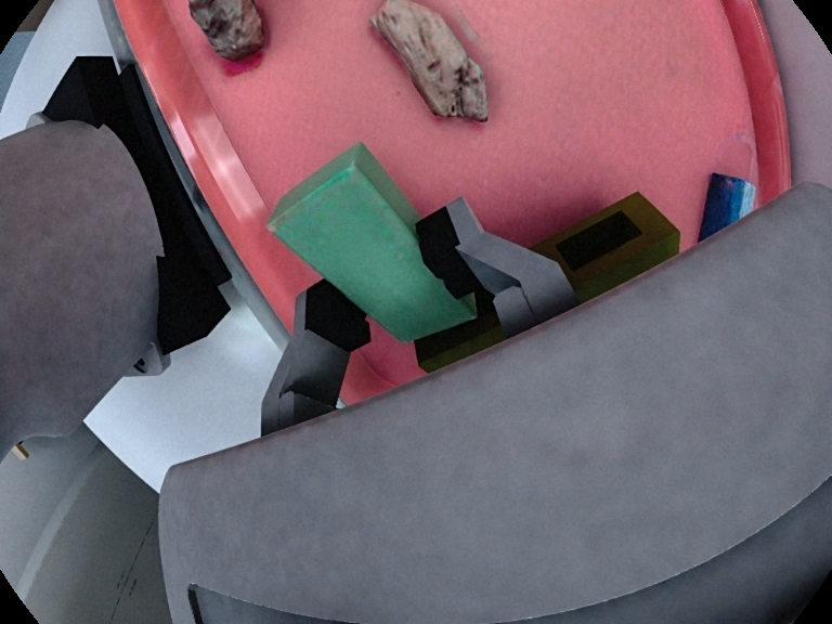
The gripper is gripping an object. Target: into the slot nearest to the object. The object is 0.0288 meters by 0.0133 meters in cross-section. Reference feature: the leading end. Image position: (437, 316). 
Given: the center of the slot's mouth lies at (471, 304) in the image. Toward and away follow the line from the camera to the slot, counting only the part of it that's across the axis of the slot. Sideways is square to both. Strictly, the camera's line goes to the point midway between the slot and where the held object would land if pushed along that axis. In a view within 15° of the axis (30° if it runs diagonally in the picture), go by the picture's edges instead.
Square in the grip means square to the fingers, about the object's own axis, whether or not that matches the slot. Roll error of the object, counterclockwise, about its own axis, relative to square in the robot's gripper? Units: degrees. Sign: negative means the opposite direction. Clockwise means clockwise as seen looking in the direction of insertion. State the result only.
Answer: -7

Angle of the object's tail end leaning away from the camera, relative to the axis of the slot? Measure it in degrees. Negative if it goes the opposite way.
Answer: 1

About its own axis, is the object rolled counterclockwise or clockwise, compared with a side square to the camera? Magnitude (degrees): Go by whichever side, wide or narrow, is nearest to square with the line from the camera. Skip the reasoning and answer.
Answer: 31° clockwise

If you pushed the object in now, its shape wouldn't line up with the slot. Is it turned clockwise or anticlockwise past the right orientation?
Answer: It's turned clockwise past it.

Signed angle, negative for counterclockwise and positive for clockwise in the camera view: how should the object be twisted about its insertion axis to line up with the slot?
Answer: -9°

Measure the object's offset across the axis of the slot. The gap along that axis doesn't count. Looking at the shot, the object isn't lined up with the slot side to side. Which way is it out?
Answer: Left
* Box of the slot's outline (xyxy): [432, 272, 515, 338]
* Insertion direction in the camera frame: [0.52, 0.51, 0.68]
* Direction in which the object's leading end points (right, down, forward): [0.52, 0.52, 0.67]
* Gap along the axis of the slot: 7 mm
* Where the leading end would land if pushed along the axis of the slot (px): (447, 327)
